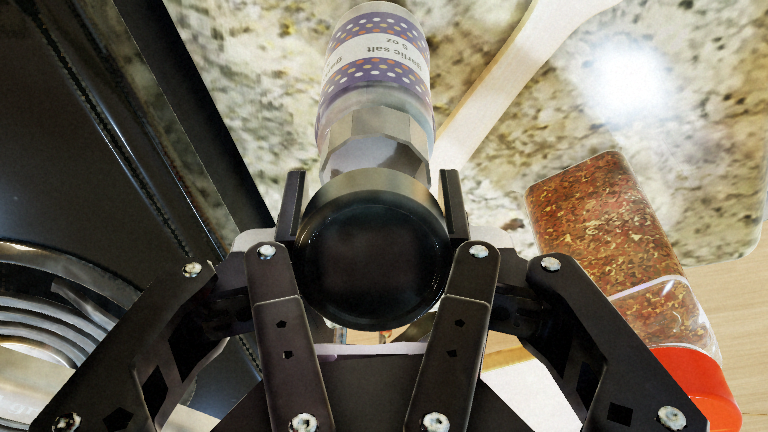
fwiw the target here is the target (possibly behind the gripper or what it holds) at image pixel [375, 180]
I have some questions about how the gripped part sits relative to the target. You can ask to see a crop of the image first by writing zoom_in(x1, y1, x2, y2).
zoom_in(240, 90, 500, 350)
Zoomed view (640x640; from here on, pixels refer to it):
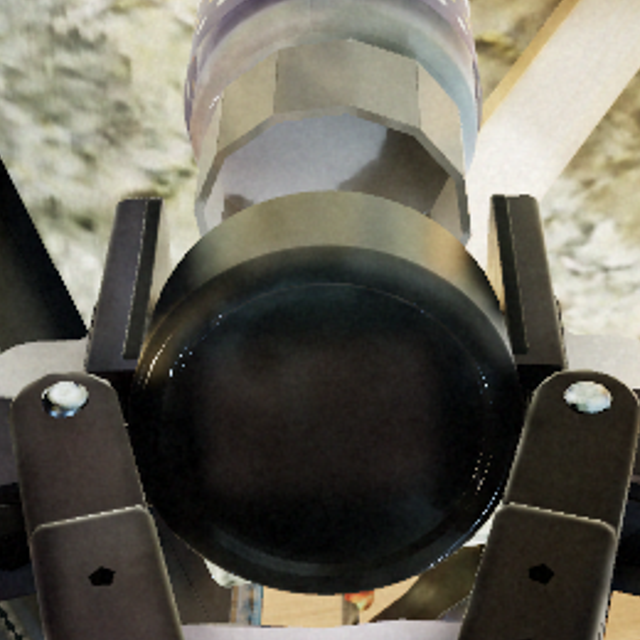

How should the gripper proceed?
Tilt the gripped part's back end 17° further from the camera, pivoting on its leading end. Shift the gripped part 2.3 mm further from the camera. Then push it straight on.

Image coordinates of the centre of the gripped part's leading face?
(331, 355)

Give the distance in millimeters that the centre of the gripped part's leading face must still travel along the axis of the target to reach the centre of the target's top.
30.7 mm

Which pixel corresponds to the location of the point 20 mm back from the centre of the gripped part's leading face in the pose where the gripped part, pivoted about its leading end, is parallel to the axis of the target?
(329, 471)

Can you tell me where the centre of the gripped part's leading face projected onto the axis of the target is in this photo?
(330, 369)

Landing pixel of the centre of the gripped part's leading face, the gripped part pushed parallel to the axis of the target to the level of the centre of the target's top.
(334, 209)
